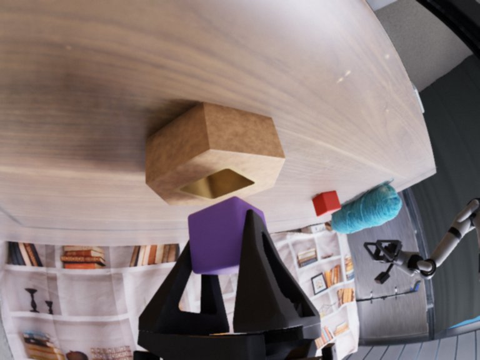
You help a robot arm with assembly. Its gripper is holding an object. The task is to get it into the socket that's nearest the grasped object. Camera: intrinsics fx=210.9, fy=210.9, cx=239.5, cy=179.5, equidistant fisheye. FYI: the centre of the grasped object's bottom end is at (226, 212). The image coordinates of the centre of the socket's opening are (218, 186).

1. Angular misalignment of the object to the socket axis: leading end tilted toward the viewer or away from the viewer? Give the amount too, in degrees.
9 deg away
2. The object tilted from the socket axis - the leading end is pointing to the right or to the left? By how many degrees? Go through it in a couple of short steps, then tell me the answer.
Leading end at (226, 212)
30 mm back along its center line: (233, 253)
If it were straight, that would be at (234, 253)
The difference has a component of 1.3 px to the left
At about 1.47 px/mm, that's 1.3 / 1.47 = 0.9 mm
Its rear end leans asin(0.9 / 30) = 2° that way, so its leading end points to the right
Answer: 2 deg right
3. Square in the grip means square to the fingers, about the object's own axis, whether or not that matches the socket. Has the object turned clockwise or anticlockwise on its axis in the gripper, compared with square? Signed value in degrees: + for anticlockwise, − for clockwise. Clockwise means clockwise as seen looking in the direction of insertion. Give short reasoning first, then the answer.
Across its leading end, its midline runs from (204, 221) to (251, 203)
Square in the fingers, that would run from (204, 221) to (251, 203)
So it's rolled about 0°
Answer: 0
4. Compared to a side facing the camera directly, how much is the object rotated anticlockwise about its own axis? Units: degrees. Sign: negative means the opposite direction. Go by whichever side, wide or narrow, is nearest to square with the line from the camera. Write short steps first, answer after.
Across its leading end, its midline runs from (204, 221) to (251, 203)
Square to the camera, that would run from (198, 216) to (254, 208)
So it's rolled about 31° anticlockwise
Answer: 31
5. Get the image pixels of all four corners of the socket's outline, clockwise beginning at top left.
(177, 189), (227, 167), (256, 183), (212, 199)
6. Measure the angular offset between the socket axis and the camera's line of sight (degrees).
69
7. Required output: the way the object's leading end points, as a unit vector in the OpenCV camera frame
[-0.17, -0.85, 0.50]
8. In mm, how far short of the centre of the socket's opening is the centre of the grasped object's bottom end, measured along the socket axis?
21.1 mm
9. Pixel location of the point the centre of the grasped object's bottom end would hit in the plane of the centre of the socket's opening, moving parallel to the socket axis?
(221, 185)
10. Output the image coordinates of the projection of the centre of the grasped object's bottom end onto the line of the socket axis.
(223, 213)
